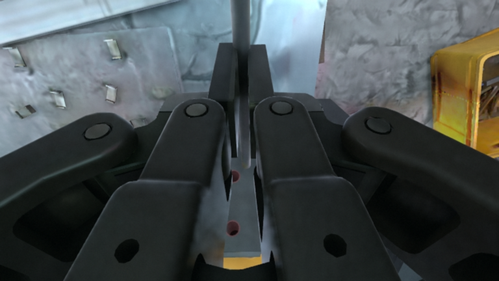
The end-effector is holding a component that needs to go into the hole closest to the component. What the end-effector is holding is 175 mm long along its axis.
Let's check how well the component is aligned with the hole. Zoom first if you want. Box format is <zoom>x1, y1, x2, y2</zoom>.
<zoom>210, 120, 310, 220</zoom>
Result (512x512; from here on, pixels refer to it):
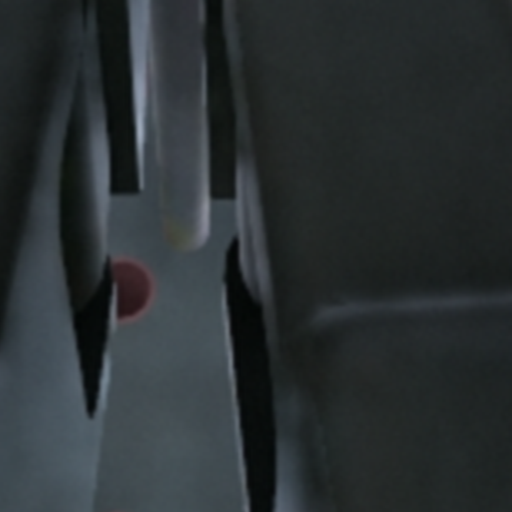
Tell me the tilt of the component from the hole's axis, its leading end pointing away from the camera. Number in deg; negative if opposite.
-1
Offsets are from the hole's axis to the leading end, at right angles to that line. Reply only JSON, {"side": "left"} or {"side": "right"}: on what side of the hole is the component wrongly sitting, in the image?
{"side": "right"}
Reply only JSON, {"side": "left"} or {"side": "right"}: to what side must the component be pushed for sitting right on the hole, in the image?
{"side": "left"}
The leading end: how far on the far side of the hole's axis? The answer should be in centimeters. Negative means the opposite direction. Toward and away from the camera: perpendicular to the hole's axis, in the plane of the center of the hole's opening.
0.20
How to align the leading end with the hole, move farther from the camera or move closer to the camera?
closer
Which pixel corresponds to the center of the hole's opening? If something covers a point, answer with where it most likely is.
x=121, y=289
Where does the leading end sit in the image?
x=186, y=232
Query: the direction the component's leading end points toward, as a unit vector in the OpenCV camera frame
[0.01, 0.56, 0.83]
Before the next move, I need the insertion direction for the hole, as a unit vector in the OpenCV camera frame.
[0.01, 0.54, 0.84]
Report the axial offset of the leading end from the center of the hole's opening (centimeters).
1.12 cm
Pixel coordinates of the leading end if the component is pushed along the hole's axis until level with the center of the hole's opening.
x=187, y=268
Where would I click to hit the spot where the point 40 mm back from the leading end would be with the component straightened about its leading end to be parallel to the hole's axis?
x=177, y=58
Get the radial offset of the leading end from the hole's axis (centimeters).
0.98 cm
